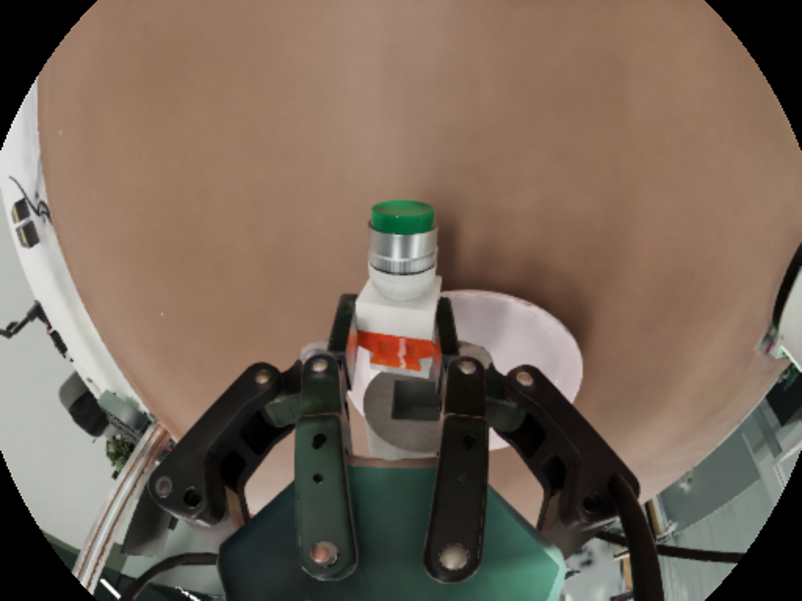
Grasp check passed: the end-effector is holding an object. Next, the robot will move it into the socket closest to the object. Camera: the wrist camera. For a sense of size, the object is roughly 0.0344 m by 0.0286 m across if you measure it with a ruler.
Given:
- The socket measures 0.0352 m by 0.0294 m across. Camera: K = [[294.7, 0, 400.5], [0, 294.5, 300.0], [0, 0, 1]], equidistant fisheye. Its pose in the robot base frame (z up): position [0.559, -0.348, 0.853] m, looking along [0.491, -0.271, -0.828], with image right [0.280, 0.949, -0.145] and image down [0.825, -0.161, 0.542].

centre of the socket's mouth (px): (422, 400)
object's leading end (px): (400, 367)
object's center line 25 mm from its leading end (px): (401, 330)
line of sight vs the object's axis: 43 deg
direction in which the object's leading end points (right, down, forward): [-0.01, 0.83, 0.56]
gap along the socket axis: 28.9 mm
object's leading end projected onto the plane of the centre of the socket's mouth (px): (400, 400)
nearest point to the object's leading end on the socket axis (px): (426, 366)
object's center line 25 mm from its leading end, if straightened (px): (401, 329)
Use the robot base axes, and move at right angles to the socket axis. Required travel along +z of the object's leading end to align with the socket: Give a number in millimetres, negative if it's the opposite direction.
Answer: -2.5
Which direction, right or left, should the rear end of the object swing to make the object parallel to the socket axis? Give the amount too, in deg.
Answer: 0 deg
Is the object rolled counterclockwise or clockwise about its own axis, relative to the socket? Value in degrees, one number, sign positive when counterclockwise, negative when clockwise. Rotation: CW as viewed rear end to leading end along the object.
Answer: -8
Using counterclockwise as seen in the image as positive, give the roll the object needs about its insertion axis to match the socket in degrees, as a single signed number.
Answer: 8
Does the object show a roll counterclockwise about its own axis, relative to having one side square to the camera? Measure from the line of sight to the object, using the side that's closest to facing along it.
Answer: no
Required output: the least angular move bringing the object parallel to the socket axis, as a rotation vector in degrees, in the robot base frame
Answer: [0, -1, 0]
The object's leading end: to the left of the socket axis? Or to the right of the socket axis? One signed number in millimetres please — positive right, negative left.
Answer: -13.2
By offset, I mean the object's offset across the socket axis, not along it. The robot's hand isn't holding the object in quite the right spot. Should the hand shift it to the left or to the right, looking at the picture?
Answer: It should shift it to the right.
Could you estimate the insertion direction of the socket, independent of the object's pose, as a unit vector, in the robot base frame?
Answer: [0.96, -0.30, 0.00]
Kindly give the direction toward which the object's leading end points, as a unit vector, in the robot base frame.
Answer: [0.96, -0.29, -0.01]
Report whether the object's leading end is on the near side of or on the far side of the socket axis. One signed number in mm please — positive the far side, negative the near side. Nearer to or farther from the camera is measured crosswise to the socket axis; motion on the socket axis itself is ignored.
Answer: -1.5
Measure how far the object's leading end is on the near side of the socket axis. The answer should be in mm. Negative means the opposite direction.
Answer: 1.5
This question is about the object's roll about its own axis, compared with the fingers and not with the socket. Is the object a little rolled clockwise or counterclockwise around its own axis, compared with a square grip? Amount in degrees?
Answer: 11 deg clockwise
